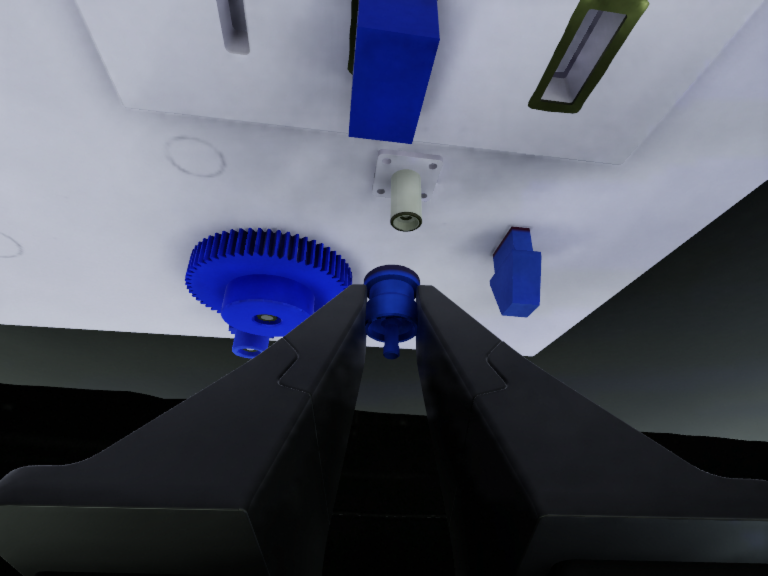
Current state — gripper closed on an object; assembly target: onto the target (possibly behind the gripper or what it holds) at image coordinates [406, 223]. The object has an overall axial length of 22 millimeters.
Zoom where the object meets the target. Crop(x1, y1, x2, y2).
crop(260, 190, 490, 420)
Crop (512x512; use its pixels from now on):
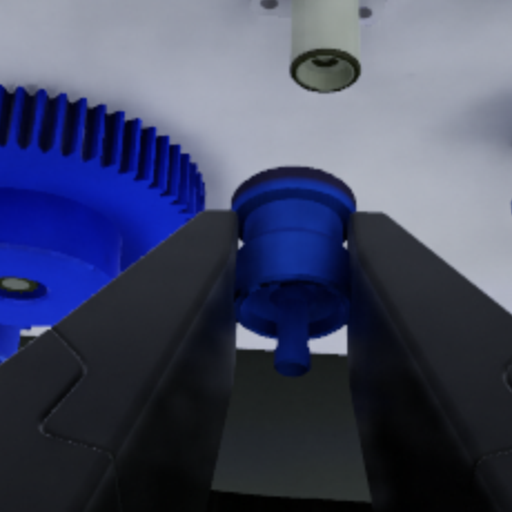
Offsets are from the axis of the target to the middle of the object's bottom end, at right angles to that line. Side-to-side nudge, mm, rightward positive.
3.8 mm
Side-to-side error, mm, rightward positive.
-3.8 mm
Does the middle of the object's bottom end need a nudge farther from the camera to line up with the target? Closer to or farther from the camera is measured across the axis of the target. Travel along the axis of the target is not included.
No
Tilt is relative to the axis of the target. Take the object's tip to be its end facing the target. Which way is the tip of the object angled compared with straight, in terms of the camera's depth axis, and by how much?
Away from the camera, 10°
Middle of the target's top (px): [325, 73]
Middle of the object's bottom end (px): [293, 202]
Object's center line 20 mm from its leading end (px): [292, 350]
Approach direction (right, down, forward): [0.01, -0.89, 0.46]
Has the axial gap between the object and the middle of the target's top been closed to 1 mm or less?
No
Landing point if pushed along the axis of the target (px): [294, 100]
